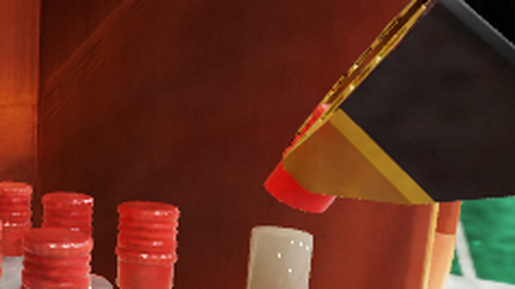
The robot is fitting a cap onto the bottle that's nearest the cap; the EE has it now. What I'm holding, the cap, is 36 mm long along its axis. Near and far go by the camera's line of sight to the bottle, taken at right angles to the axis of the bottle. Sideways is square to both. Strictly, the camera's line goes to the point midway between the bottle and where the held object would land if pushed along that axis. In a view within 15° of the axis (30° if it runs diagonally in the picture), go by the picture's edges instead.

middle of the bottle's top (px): [281, 232]
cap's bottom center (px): [293, 197]
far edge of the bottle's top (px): [282, 227]
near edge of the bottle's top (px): [280, 237]
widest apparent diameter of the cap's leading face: 66 px
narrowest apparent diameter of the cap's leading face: 20 px
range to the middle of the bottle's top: 24.7 cm
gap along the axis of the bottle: 12.8 mm
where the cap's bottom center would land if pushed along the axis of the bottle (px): [290, 228]

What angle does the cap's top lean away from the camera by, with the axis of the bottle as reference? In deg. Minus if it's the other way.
-14

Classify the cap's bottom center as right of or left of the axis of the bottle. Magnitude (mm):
right, 2.5 mm

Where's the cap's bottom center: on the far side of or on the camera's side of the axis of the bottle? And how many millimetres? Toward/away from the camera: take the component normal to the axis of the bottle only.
Can't tell exactly from this view: somewhere between 7.0 mm to the far side and 24.0 mm to the far side. I'd look again from closer, or from another side.
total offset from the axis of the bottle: 10.6 mm
